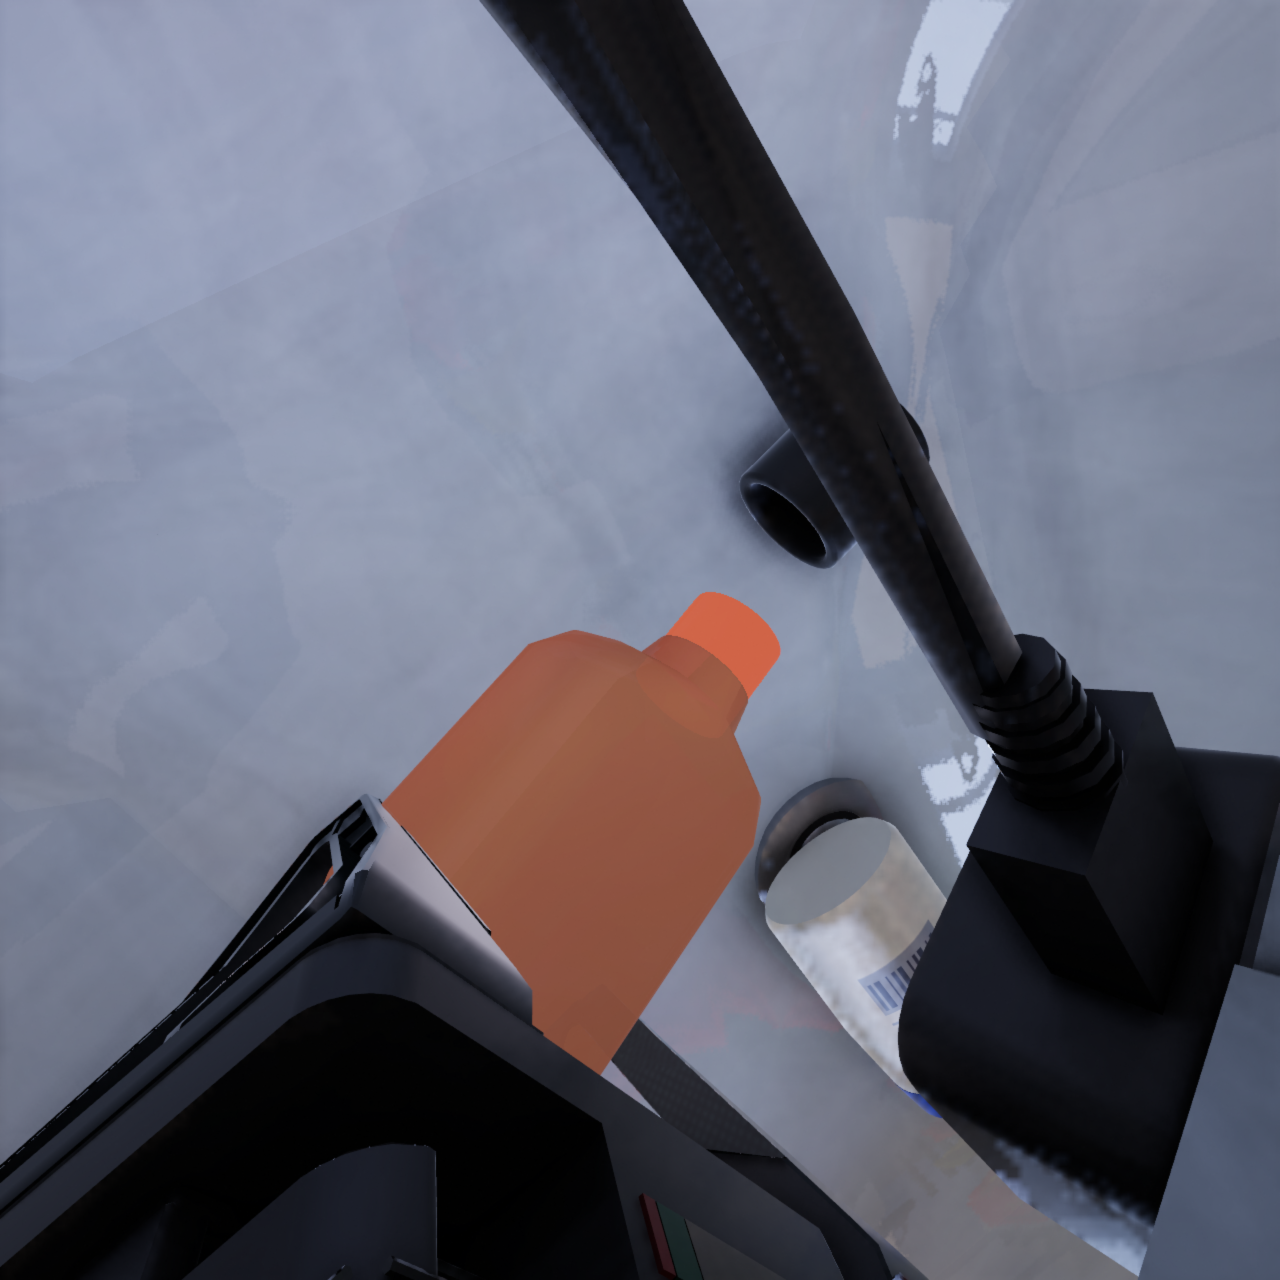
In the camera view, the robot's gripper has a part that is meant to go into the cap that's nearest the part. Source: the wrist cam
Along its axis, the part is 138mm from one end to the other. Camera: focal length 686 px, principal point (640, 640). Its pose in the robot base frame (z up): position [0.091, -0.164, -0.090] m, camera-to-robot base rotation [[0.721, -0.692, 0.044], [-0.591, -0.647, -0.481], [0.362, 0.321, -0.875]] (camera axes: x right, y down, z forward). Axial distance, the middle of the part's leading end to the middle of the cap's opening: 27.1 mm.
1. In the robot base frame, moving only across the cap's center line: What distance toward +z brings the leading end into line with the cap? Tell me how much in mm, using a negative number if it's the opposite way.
-9.9
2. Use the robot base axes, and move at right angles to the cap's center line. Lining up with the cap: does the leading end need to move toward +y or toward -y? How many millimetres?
4.7 mm +y
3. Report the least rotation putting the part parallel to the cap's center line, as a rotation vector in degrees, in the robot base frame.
[0, -16, 3]
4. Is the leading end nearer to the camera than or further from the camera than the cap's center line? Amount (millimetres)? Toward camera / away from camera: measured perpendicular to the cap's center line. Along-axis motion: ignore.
5.9 mm nearer
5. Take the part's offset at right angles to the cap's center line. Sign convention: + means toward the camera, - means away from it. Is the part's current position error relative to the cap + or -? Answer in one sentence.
The error is +.
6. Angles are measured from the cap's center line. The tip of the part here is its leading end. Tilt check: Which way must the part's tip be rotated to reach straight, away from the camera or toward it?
The tip must be rotated 16° toward the camera.
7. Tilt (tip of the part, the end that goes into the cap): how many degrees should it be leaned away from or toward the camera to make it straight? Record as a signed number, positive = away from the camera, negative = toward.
-16°
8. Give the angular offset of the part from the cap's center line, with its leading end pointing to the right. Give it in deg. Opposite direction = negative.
-6
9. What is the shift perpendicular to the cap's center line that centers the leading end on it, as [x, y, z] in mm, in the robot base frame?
[-0.4, 4.7, -9.9]
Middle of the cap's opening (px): (784, 524)
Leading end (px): (737, 628)
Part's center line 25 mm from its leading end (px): (672, 710)
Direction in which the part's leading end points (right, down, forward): [0.60, -0.72, 0.35]
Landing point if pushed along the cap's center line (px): (818, 545)
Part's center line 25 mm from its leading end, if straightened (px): (659, 706)
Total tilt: 17°
